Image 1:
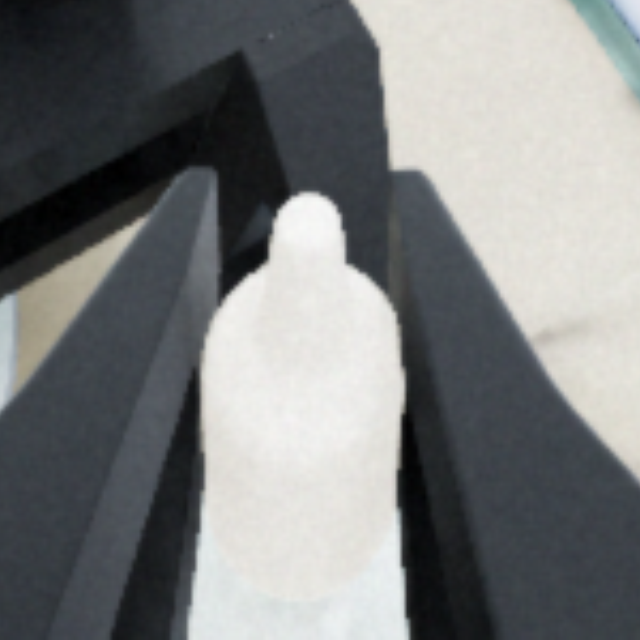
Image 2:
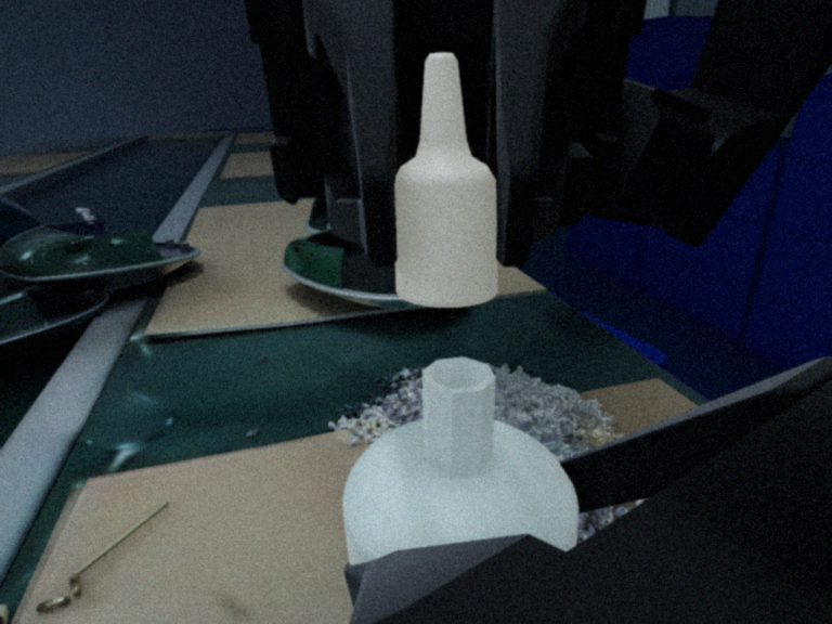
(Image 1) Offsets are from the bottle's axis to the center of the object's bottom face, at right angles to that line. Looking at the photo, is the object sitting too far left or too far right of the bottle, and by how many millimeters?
Too far right, 1.8 mm
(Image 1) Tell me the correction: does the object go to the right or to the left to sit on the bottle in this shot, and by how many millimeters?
To the left, 1.8 millimeters
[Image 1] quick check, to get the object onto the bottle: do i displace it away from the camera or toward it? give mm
away from the camera, 1.7 mm
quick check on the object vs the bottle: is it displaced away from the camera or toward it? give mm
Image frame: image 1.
toward the camera, 1.7 mm
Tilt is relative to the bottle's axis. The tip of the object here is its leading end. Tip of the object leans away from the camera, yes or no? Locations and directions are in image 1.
Yes
